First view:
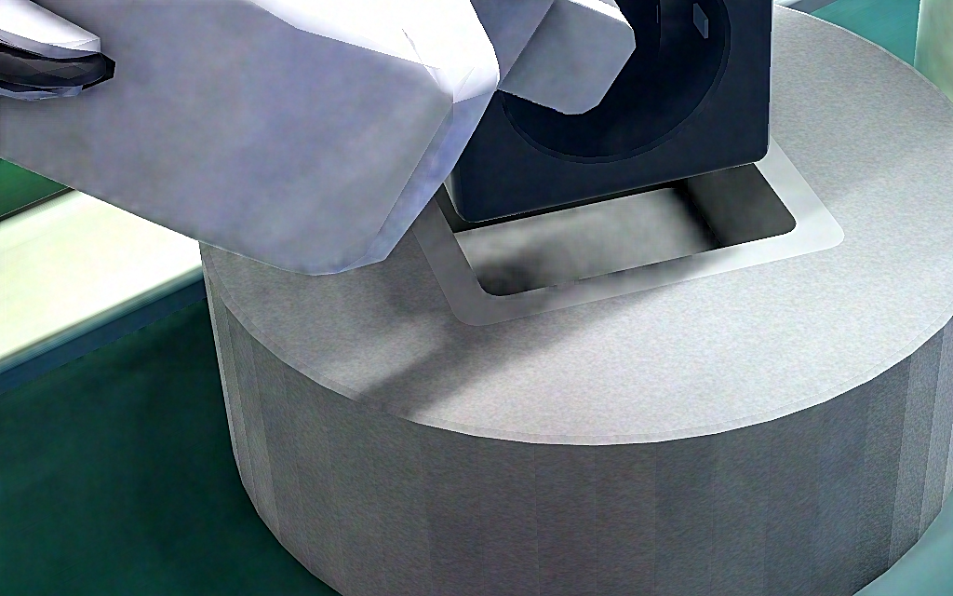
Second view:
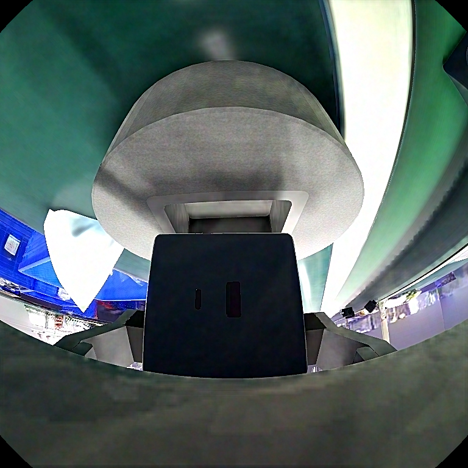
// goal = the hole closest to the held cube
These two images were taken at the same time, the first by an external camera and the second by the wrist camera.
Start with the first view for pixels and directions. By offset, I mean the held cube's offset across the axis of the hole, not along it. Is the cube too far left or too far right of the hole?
left
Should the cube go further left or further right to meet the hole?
right
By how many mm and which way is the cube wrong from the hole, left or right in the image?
3.4 mm left
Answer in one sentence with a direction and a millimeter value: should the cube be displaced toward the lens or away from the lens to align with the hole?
It should be displaced 4.1 mm away from the lens.
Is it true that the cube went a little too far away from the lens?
No
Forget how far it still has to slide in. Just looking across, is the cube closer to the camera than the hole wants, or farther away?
closer
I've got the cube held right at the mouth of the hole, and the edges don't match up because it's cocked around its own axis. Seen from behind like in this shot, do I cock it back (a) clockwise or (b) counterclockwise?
b
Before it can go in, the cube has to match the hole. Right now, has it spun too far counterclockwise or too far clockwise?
clockwise
